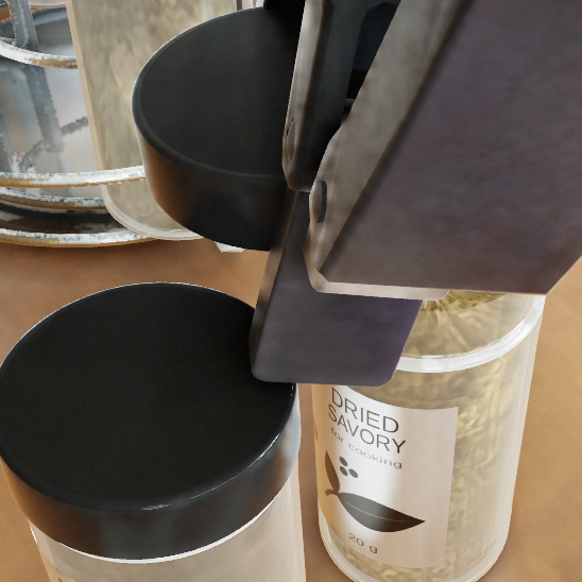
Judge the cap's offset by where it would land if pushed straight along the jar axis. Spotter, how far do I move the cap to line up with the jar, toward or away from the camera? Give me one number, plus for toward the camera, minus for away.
-8.4 mm
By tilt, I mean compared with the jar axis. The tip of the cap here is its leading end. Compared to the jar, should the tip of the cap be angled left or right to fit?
Left.
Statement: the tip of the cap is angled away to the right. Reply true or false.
true
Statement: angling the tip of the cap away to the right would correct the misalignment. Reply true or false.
false
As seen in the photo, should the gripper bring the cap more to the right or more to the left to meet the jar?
It should bring it more to the right.
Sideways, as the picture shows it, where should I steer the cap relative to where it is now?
Further right
